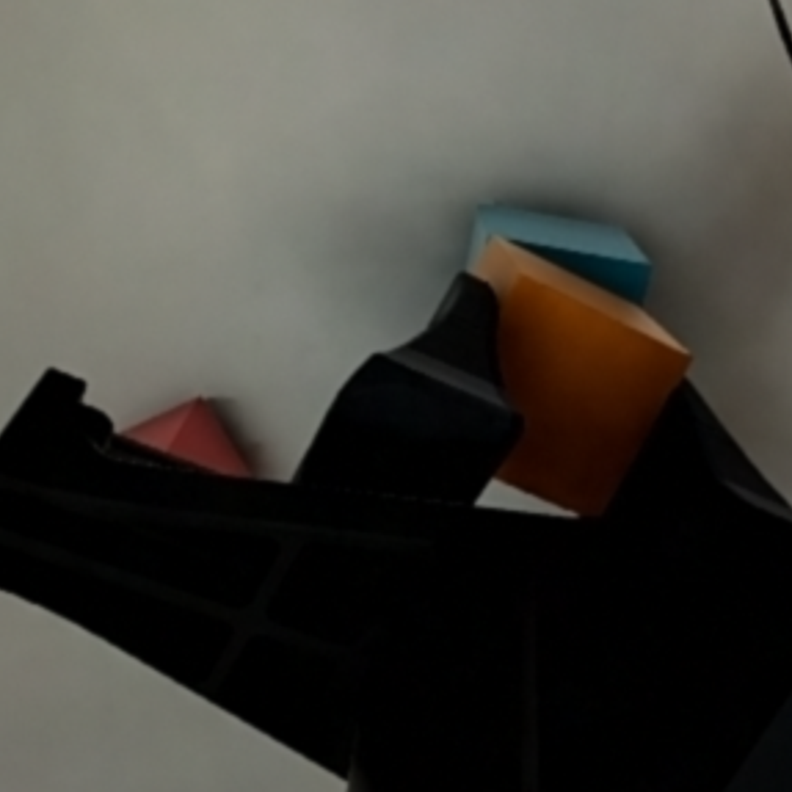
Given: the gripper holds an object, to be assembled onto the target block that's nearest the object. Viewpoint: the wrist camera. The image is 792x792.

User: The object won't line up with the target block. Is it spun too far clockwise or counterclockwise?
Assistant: It's spun 17° too far clockwise.

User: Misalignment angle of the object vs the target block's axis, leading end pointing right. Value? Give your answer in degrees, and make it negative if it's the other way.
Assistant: -4

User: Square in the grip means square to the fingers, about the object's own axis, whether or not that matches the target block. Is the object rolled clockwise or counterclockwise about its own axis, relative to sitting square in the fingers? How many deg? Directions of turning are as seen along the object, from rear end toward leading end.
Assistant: clockwise, 1 deg
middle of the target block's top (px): (553, 330)
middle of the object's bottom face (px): (527, 344)
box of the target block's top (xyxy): [455, 234, 655, 419]
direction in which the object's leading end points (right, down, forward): [-0.12, -0.27, 0.96]
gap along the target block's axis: 3 mm
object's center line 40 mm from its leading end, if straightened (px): (547, 412)
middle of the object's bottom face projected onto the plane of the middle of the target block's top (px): (526, 340)
